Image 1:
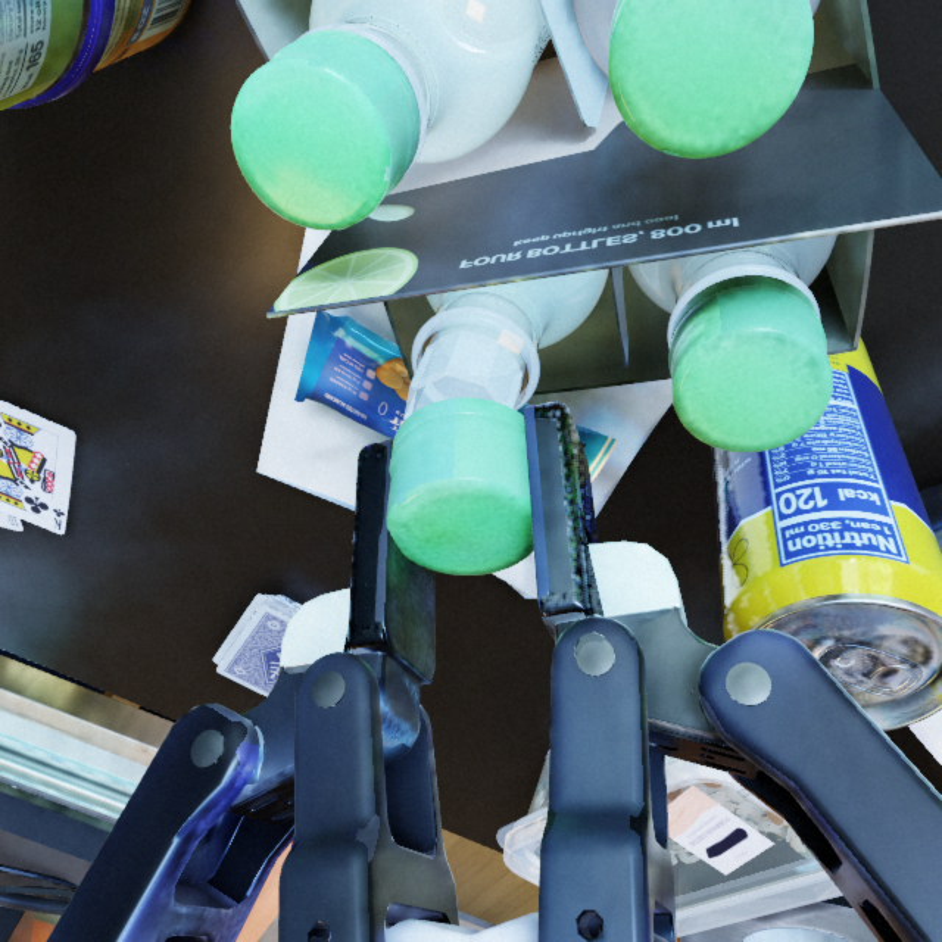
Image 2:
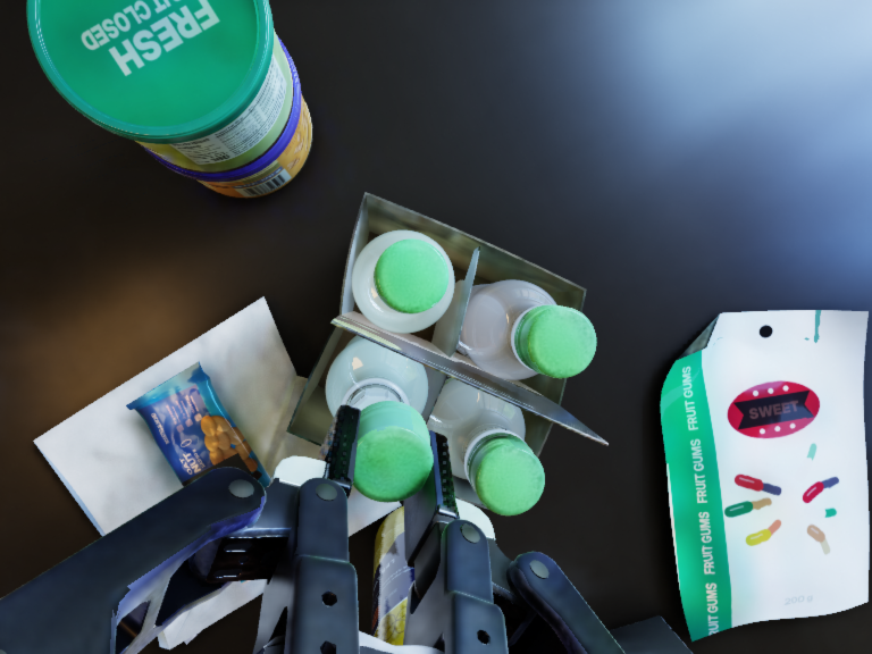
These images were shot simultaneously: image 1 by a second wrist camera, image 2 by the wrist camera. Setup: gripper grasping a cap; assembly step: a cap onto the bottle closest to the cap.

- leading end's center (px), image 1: x=467, y=452
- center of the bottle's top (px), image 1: x=457, y=416
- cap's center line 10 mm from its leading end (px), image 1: x=466, y=497
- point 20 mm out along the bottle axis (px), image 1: x=432, y=486
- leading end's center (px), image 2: x=387, y=437
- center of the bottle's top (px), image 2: x=374, y=424
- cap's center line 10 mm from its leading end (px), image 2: x=389, y=453
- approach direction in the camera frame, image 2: [-0.10, -0.06, 0.99]
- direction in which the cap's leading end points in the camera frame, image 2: [-0.14, -0.26, 0.95]
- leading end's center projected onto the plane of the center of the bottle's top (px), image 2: x=387, y=428
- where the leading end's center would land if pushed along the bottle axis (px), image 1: x=480, y=412
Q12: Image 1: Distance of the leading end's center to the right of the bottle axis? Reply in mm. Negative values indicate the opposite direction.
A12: 4
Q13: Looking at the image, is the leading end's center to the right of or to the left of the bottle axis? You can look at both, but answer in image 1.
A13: right
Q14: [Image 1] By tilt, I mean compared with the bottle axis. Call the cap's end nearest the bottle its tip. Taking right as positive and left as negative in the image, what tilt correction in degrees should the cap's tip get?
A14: 11°
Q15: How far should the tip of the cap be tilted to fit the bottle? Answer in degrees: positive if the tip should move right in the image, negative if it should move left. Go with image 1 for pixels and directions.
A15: +11°
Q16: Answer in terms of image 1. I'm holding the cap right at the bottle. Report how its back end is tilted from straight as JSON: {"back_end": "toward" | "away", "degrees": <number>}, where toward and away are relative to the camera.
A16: {"back_end": "away", "degrees": 5}
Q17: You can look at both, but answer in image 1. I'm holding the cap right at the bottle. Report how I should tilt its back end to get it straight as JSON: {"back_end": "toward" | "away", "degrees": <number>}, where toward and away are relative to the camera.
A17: {"back_end": "toward", "degrees": 5}
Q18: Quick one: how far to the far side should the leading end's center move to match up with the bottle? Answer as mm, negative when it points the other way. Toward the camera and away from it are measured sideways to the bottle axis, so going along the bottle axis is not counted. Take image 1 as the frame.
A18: 3
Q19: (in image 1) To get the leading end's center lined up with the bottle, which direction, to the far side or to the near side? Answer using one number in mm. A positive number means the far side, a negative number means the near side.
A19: 3
